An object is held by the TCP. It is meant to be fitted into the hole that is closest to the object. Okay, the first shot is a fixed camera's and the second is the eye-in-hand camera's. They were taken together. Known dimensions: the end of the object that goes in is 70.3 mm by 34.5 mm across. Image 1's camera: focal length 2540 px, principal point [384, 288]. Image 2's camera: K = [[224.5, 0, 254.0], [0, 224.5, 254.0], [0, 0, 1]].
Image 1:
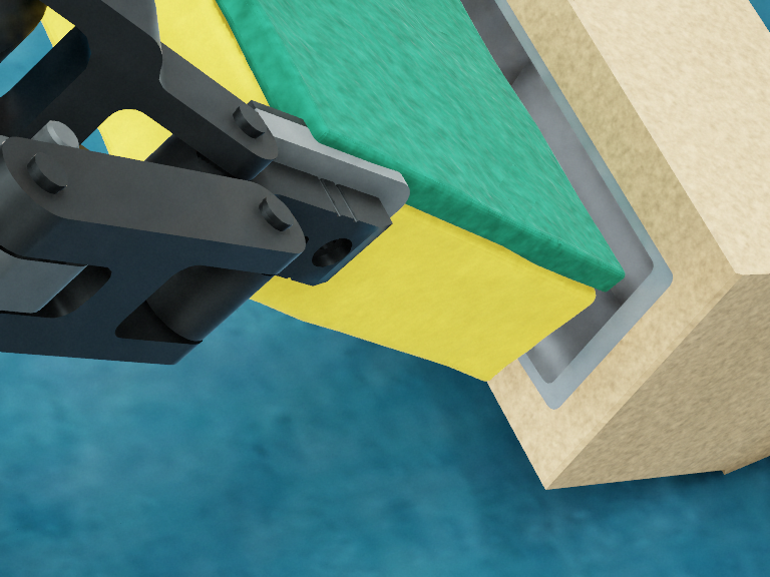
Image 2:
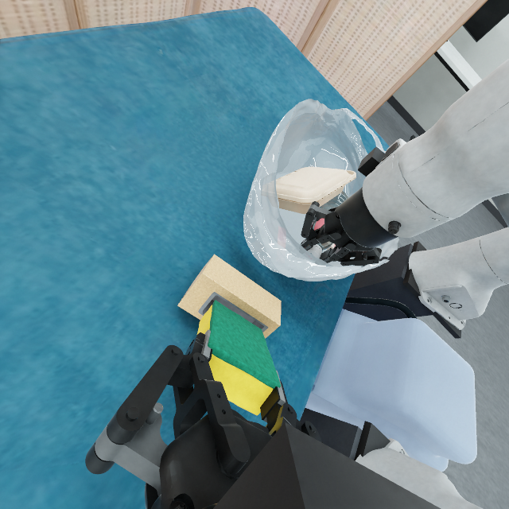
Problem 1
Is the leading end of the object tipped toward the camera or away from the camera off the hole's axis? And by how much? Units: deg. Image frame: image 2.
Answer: 21 degrees away
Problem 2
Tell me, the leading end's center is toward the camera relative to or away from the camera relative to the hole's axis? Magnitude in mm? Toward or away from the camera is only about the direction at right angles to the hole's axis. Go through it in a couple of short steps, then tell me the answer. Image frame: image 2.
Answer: Image 2: leading end at [230, 325], hole at [232, 319]
Image 1: leading end at [471, 184], hole at [508, 177]
Let g be the gap along the axis, d the offset away from image 2's camera, and s the offset to the right in image 2
s ≈ -0.1 mm
In image 2 it looks 7.0 mm out along the axis: 0.69 g + 0.72 d = 7.0
In image 1 it looks 1.4 mm across the axis (down is positive): 0.88 d + 0.47 s = 1.4
Solving: g = 8.4 mm, d = 1.6 mm
Final answer: 1.6 mm away
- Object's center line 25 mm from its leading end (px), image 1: [401, 150]
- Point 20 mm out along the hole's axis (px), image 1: [426, 177]
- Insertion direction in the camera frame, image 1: [0.77, -0.03, 0.64]
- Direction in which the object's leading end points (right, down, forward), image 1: [0.52, 0.20, 0.83]
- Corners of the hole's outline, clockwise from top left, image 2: [216, 294], [264, 326], [247, 342], [200, 312]
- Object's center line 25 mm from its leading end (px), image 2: [231, 335]
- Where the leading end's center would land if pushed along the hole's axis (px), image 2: [232, 320]
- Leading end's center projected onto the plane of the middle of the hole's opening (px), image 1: [505, 184]
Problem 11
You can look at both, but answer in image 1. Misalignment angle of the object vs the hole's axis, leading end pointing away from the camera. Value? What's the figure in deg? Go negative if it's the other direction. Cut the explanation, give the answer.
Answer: 18
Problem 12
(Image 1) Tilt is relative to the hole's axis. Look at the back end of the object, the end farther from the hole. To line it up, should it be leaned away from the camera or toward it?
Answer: Away
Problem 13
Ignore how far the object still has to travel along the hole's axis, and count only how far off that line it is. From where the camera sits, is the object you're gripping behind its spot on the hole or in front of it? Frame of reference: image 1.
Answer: Behind
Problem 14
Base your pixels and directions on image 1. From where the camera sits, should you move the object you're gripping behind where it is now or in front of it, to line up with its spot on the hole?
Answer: In front
